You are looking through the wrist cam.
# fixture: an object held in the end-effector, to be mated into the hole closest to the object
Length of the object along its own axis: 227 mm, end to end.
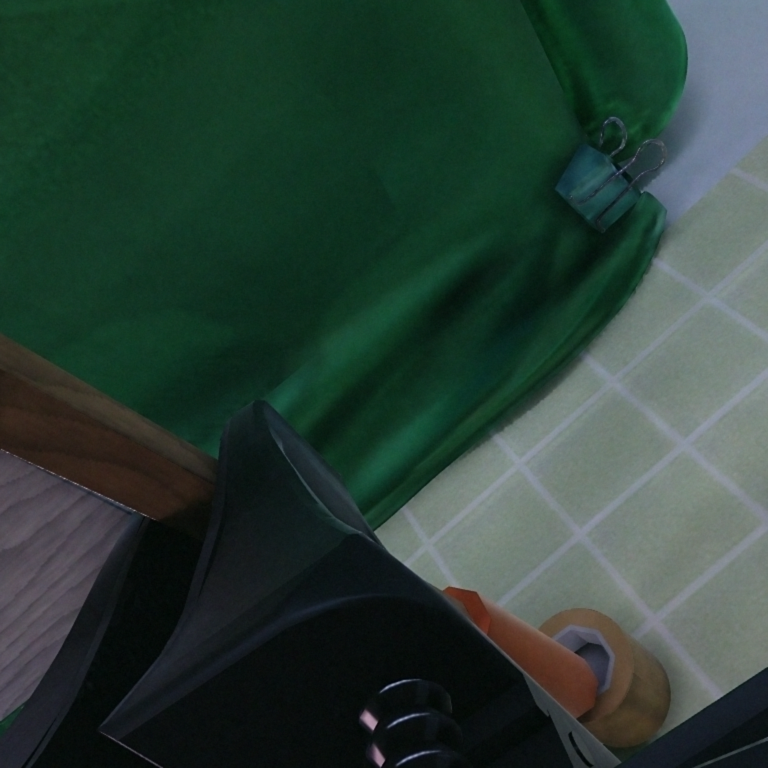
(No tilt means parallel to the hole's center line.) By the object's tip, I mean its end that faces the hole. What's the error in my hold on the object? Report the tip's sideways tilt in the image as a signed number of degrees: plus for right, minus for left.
-3°

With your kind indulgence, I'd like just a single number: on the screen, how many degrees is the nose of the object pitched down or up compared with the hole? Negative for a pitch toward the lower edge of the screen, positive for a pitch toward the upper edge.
+4°

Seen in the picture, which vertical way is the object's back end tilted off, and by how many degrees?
Down, 4°

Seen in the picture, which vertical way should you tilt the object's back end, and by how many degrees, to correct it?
Up, 4°

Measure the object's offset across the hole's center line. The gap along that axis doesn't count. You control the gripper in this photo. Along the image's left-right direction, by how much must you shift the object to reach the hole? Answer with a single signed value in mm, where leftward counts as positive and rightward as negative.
-1.9 mm

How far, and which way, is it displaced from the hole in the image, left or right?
1.9 mm left

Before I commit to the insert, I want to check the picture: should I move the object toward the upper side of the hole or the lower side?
Move it toward the upper side in the picture.

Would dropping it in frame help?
No

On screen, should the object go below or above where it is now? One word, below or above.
above
